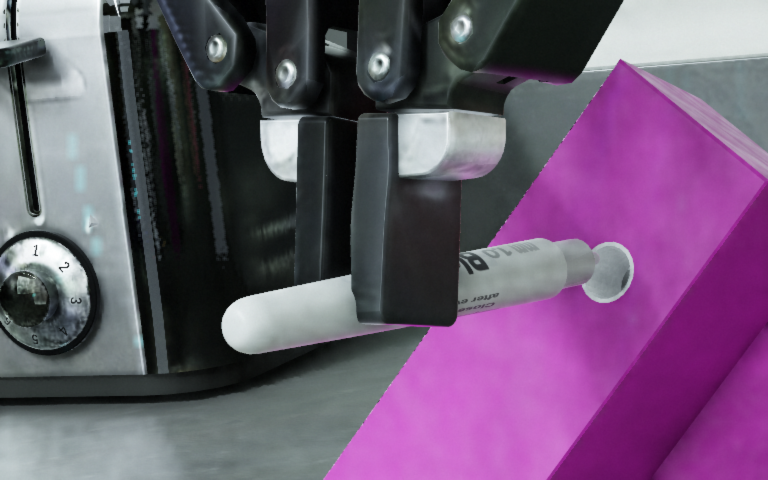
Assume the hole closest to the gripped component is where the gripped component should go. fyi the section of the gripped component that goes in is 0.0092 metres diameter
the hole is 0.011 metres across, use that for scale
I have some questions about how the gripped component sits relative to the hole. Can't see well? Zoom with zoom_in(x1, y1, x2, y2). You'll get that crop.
zoom_in(450, 100, 710, 360)
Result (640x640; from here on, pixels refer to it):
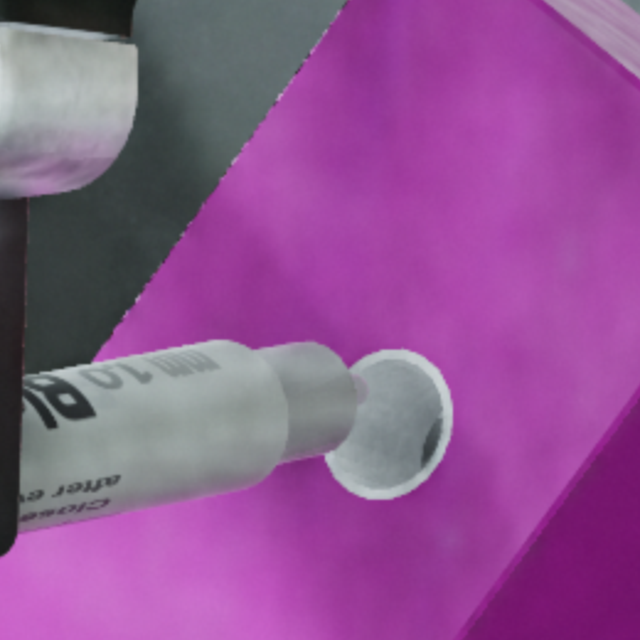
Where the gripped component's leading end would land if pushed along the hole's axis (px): [432, 414]
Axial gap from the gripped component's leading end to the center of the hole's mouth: 10.9 mm
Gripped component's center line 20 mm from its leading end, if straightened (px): [226, 338]
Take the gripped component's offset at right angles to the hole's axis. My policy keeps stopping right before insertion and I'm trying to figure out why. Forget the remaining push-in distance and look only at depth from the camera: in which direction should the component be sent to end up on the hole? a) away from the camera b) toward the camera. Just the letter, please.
a
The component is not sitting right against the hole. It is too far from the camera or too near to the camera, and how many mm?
Too near to the camera, by 4.0 mm.
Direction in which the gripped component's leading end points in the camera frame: [0.66, -0.11, 0.74]
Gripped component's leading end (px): [362, 388]
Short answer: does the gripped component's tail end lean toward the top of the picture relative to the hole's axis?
No
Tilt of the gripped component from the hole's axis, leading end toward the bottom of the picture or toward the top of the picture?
Up
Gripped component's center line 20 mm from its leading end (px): [211, 417]
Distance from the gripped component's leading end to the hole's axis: 4.5 mm
